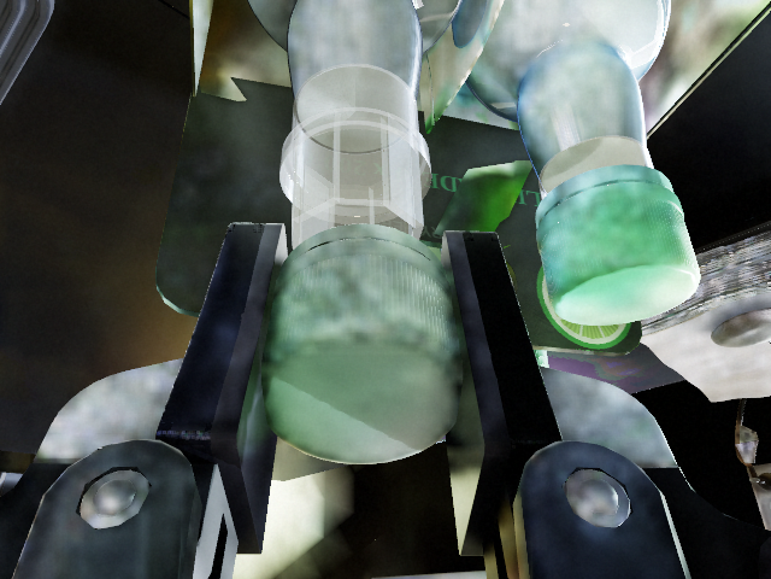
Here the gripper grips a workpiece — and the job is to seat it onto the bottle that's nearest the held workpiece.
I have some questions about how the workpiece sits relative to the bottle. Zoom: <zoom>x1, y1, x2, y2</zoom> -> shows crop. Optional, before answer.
<zoom>170, 120, 550, 500</zoom>
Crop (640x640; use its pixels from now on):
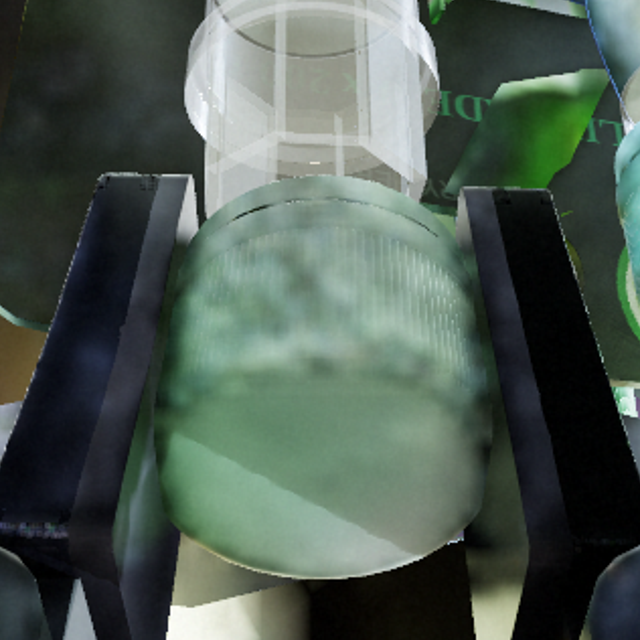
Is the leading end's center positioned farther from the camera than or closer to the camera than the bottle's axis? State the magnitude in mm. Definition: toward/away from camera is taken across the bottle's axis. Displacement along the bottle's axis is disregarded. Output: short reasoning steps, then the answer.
Leading end at (324, 297), bottle at (313, 198)
Gap along the axis ≈ 9.9 mm
Pushed straight on, it lands at (323, 200)
Its miss has a component of 1.9 px farther from the camera
Scale that way ≈ 6.01 px/mm
Offset = 1.9 / 6.01 = 0.3 mm
Answer: 0.3 mm farther
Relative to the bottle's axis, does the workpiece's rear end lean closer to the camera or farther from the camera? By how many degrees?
24° closer
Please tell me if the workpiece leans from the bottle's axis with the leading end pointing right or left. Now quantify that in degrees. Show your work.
Leading end at (324, 297)
20 mm back along its center line: (322, 479)
If it were straight, that would be at (327, 531)
The difference has a component of 4.3 px left
At about 13.74 px/mm, that's 4.3 / 13.74 = 0.3 mm
Its rear end leans asin(0.3 / 20) = 1° that way, so its leading end points right
Answer: 1° right
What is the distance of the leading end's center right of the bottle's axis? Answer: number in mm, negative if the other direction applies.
0.9
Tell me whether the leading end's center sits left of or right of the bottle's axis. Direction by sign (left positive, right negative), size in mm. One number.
-0.9
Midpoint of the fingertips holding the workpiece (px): (326, 272)
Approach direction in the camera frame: [-0.03, -0.89, 0.46]
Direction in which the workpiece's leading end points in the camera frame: [-0.03, -0.62, 0.78]
